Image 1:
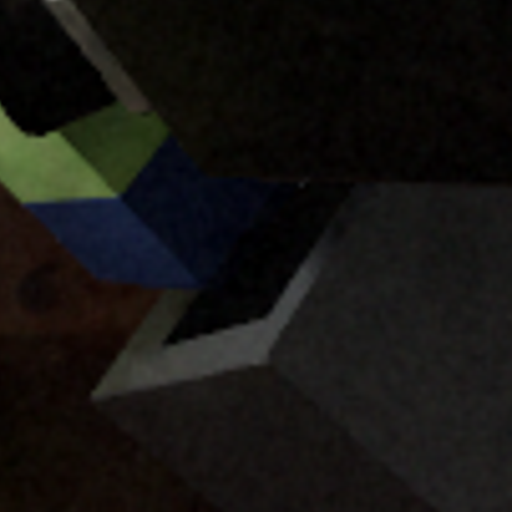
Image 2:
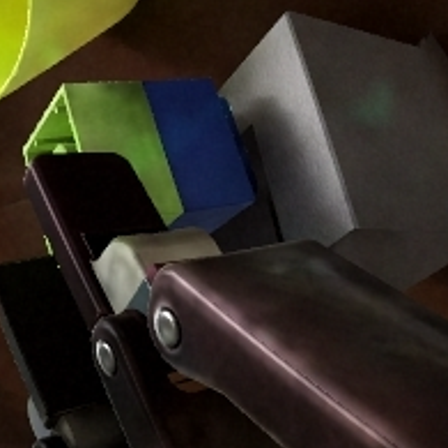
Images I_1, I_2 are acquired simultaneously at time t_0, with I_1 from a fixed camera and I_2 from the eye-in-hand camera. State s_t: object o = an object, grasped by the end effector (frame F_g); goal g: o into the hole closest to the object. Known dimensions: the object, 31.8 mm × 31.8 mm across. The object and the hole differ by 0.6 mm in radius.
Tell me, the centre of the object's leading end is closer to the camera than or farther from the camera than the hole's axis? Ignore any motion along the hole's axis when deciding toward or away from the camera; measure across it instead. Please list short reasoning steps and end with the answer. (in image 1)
Image 1: leading end at (221, 227), hole at (263, 253)
Image 2: leading end at (216, 164), hole at (232, 213)
Let g be the gap along the axis, d the offset away from image 1's camera, and s the offset downward in image 1
s ≈ 1.7 mm
In image 1 it looks 7.9 mm out along the axis: 0.96 g + 0.28 d = 7.9
In image 2 it looks -12.0 mm across the axis (down is positive): -1.0 d - 0.01 s = -12.0
Solving: g = 4.7 mm, d = 12.0 mm
Answer: farther
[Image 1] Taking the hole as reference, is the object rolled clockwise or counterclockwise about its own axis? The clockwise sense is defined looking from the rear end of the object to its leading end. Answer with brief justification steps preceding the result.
Across its leading end, its midline runs from (175, 290) to (264, 168)
Matched to the hole, that would run from (180, 290) to (259, 169)
So it's rolled about 5° clockwise
Answer: clockwise
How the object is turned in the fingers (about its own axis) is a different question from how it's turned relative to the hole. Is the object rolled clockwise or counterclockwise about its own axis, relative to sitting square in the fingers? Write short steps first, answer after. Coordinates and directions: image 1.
Across its leading end, its midline runs from (175, 290) to (264, 168)
Square in the fingers, that would run from (193, 287) to (246, 172)
So it's rolled about 19° clockwise
Answer: clockwise
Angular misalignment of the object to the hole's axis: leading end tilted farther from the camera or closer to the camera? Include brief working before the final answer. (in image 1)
If it were straight, the object would be seen about 76° from end-on
It's seen about 65° from end-on
Its rear end leans 76 - 65 = 11° closer to the camera, so its leading end points farther from the camera
Answer: farther
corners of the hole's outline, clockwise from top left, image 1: (261, 202), (375, 152), (267, 318), (159, 348)
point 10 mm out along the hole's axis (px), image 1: (218, 209)
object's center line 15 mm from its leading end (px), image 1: (163, 164)
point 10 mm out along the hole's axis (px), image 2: (198, 211)
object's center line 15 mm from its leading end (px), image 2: (165, 170)
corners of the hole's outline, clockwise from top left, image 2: (252, 122), (284, 244), (214, 298), (190, 187)
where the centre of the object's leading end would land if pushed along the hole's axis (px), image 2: (232, 165)
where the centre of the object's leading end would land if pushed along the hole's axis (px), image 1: (241, 247)
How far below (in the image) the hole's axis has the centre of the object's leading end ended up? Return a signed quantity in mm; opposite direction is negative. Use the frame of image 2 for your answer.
-11.9
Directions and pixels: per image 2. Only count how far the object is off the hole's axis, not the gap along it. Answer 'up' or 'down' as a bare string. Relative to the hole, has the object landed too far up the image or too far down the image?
up
